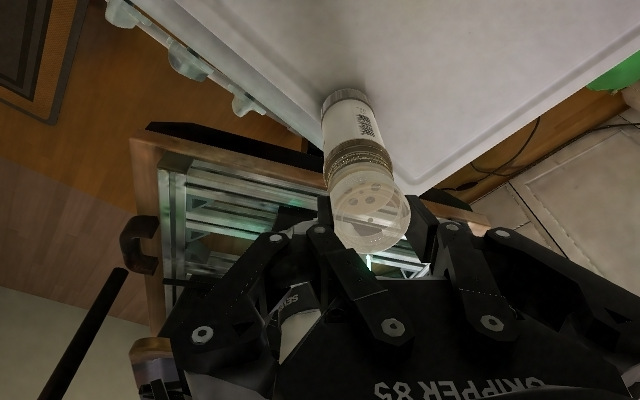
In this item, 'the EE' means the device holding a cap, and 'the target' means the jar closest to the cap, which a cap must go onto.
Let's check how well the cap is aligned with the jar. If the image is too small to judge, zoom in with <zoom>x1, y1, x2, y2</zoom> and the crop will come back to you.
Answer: <zoom>290, 120, 430, 260</zoom>
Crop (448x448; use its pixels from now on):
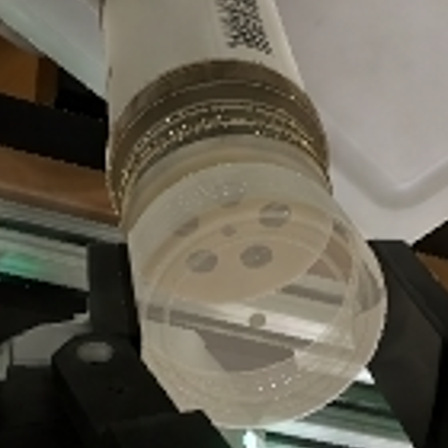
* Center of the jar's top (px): [229, 231]
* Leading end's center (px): [238, 275]
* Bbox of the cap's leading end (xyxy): [120, 162, 357, 376]
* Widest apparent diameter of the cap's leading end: 241 px
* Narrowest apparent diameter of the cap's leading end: 210 px
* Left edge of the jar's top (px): [125, 253]
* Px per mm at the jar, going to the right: 5.4
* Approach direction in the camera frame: [-0.03, -0.67, 0.74]
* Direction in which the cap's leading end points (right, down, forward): [-0.04, -0.42, 0.91]
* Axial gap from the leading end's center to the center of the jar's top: 7 mm
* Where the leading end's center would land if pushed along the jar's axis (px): [232, 248]
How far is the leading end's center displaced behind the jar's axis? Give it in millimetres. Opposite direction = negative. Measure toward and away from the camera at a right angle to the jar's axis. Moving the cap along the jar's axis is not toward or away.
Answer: 4
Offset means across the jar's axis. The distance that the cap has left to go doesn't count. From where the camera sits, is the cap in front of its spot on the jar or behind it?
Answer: behind
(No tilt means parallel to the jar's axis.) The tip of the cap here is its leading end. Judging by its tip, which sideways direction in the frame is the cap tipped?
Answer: Left
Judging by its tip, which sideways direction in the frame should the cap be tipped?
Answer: Right
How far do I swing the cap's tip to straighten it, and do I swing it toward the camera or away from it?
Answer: 17°, toward the camera
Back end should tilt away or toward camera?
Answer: away
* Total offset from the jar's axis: 4 mm
